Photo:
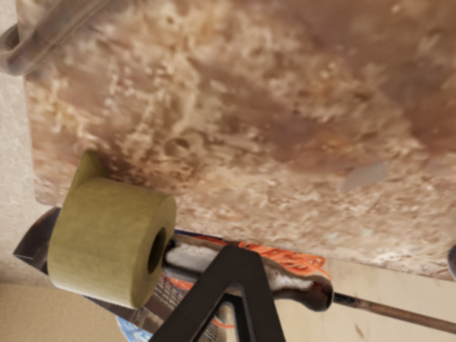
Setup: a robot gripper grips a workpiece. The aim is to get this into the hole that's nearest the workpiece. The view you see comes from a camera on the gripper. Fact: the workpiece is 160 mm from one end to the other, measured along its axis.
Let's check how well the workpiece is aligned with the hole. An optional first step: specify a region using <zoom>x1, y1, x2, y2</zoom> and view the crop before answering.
<zoom>130, 120, 330, 320</zoom>
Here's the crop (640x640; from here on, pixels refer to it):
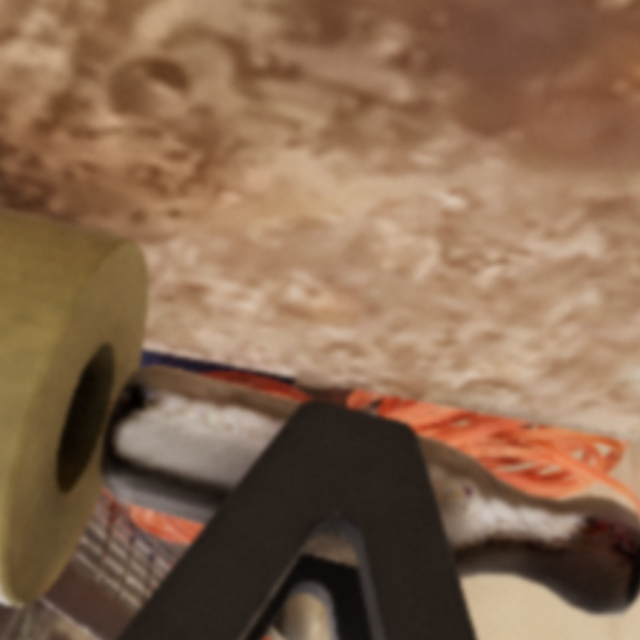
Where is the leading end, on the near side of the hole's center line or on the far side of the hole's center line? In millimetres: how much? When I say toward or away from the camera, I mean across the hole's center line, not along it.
far side, 2 mm
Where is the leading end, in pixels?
(110, 423)
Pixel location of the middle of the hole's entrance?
(87, 416)
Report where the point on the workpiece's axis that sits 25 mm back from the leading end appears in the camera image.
(296, 472)
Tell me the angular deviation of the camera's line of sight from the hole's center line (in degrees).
76 degrees
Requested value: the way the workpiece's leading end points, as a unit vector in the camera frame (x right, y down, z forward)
[-0.97, -0.23, 0.08]
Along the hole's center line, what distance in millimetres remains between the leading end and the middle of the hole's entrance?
3 mm
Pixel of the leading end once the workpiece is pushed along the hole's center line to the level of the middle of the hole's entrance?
(90, 417)
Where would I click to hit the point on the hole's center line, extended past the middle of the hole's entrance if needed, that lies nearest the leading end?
(108, 421)
